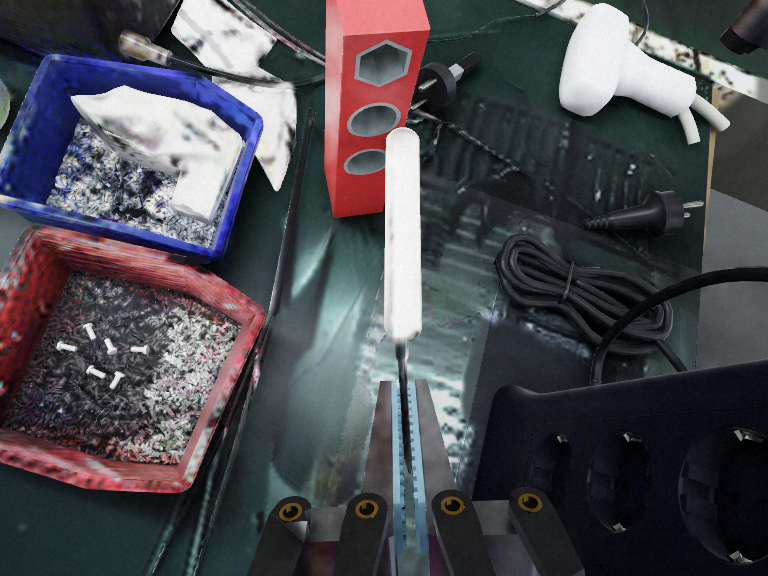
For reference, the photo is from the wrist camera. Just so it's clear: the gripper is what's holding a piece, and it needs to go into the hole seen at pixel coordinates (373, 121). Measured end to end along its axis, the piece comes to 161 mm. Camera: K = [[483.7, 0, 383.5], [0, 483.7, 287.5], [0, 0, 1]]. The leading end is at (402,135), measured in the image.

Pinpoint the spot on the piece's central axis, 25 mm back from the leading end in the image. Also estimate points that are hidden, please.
(402,177)
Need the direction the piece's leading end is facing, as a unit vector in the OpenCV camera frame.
[0.00, -0.94, 0.34]
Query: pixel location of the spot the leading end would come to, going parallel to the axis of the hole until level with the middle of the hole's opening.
(400,129)
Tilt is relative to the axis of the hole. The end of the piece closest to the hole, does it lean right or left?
It leans right.
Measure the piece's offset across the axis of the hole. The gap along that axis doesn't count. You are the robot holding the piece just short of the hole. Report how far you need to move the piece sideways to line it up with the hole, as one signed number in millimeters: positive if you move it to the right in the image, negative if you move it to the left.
-12 mm
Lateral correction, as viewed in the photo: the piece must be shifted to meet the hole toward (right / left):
Left
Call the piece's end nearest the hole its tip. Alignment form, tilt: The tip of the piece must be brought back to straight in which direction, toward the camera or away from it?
The tip must be brought back 5.6° toward the camera.
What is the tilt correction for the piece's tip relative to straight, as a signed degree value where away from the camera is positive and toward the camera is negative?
-5.6°
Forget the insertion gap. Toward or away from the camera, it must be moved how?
Toward the camera
